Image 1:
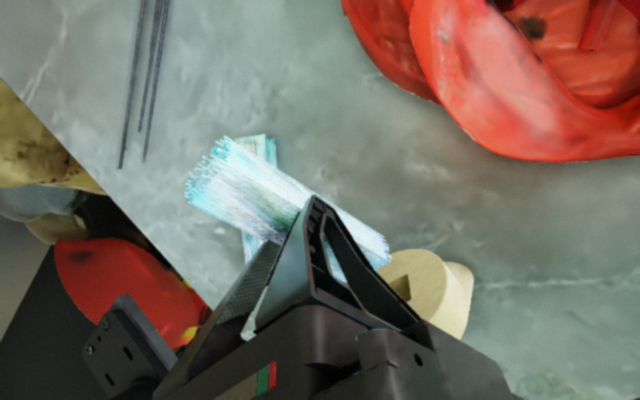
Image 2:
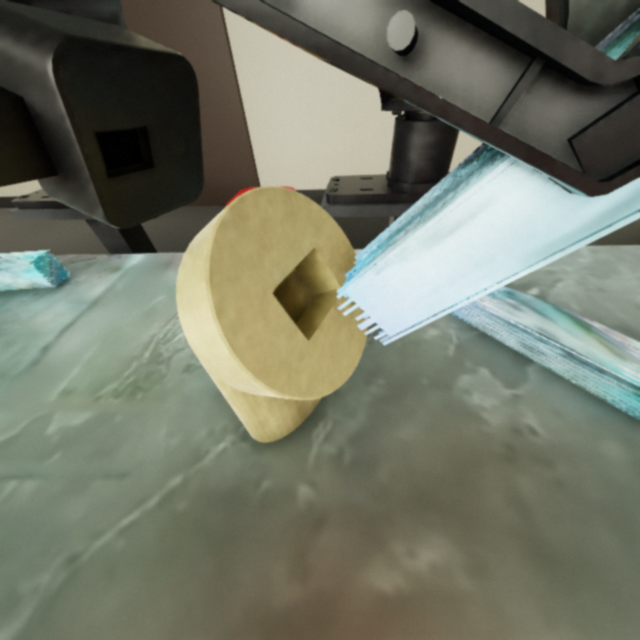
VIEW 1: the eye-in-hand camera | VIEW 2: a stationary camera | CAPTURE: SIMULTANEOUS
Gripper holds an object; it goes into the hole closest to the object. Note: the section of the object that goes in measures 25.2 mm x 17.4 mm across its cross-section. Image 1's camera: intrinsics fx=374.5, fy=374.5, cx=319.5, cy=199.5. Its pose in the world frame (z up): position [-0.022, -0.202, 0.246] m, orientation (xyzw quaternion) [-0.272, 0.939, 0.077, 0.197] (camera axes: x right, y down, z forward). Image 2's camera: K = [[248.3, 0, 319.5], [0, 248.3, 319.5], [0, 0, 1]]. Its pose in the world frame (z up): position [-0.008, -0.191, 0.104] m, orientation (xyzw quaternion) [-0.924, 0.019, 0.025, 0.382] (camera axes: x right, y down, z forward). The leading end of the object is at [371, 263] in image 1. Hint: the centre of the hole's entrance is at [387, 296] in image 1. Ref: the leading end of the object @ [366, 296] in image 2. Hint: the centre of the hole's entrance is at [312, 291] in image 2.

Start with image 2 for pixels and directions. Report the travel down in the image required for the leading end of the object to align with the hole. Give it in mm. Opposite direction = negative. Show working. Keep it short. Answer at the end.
Leading end at [366, 296], hole at [312, 291]
Gap along the axis ≈ 19.8 mm
Pushed straight in, it lands at [314, 308]
Its miss has a component of 17.2 px down in the image
Scale that way ≈ 3.06 px/mm
Offset = 17.2 / 3.06 = 5.6 mm
So: -5.6
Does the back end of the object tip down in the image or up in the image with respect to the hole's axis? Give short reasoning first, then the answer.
Leading end at [366, 296]
30 mm back along its center line: [478, 217]
If it were straight, that would be at [499, 265]
The difference has a component of 52.8 px up in the image
At about 5.27 px/mm, that's 52.8 / 5.27 = 10.0 mm
Its back end leans asin(10.0 / 30) = 19° that way, so its leading end points down in the image
So: Up
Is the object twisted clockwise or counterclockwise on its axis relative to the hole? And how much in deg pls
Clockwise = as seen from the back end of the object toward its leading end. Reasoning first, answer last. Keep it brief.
Across its leading end, its midline runs from [343, 274] to [387, 317]
Matched to the hole, that would run from [343, 274] to [387, 317]
So it's rolled about 0°
So: 0°
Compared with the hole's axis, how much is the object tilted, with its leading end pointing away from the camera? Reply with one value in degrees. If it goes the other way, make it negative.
0
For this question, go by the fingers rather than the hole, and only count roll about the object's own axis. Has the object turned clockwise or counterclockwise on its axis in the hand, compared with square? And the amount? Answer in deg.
0°
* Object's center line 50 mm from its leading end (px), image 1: [298, 221]
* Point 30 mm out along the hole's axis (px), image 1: [354, 258]
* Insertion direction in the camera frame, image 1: [0.61, 0.72, 0.34]
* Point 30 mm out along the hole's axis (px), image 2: [397, 265]
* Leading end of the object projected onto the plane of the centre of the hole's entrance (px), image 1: [392, 288]
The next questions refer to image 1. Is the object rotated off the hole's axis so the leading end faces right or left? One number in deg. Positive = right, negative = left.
15
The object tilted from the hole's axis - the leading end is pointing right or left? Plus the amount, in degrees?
Right, 15°
